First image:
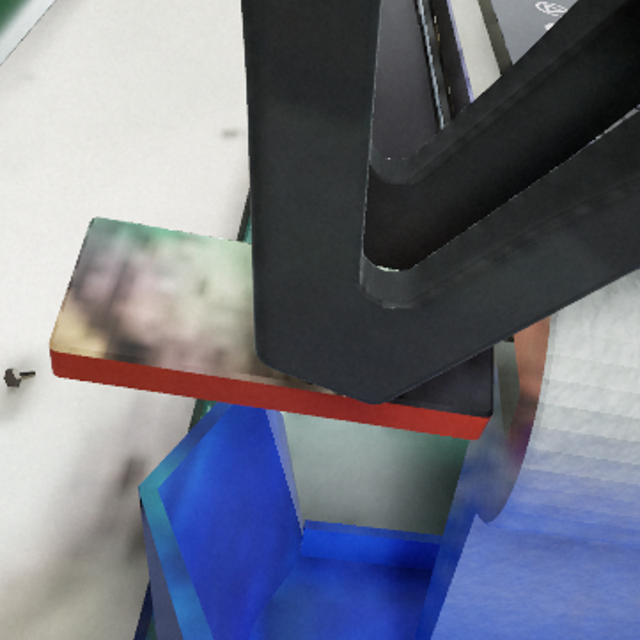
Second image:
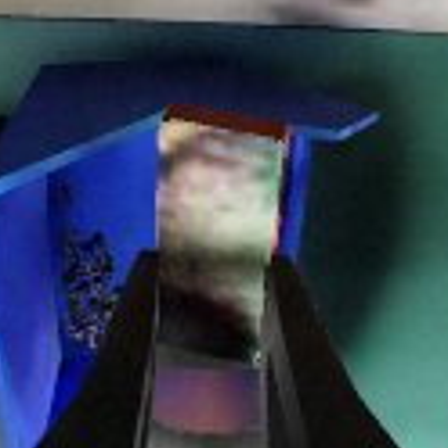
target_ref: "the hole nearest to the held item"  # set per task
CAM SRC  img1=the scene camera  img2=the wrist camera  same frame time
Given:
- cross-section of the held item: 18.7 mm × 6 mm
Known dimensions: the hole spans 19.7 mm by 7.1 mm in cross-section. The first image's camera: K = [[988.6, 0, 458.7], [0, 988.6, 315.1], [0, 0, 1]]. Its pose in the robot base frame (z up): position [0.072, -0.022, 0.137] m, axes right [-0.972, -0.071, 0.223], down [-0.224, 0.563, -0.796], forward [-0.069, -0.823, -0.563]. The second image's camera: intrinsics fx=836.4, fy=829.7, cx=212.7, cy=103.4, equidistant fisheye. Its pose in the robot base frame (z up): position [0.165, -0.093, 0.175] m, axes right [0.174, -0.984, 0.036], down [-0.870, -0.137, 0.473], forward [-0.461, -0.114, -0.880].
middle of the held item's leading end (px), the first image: [488, 362]
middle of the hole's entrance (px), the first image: [506, 363]
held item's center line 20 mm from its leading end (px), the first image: [318, 333]
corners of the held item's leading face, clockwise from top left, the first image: [495, 285], [494, 417], [480, 443], [482, 314]
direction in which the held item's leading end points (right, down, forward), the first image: [0.97, 0.17, 0.18]
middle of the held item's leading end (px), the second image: [208, 345]
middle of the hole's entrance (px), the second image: [208, 354]
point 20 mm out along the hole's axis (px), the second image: [216, 271]
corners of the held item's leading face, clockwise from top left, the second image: [164, 323], [263, 345], [255, 368], [153, 344]
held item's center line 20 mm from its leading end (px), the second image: [214, 261]
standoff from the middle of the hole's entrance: 2.2 mm
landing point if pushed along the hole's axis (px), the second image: [207, 353]
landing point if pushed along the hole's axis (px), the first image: [505, 364]

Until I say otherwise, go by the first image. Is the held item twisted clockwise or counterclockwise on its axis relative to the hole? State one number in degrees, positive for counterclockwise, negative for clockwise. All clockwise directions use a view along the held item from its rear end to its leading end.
-18

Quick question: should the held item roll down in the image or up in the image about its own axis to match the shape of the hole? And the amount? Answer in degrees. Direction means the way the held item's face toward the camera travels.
18 deg up

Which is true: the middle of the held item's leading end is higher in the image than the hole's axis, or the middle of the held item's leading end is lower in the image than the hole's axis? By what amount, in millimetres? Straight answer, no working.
0.2 mm lower

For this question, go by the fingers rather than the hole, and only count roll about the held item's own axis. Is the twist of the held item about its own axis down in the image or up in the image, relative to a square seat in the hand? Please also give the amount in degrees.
16 deg down

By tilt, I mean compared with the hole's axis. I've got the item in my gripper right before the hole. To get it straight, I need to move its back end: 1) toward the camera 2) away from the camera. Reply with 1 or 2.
2

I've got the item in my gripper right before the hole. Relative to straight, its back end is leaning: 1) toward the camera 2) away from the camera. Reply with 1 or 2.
1

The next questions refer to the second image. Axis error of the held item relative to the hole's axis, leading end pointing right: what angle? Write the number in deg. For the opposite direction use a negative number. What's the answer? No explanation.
1
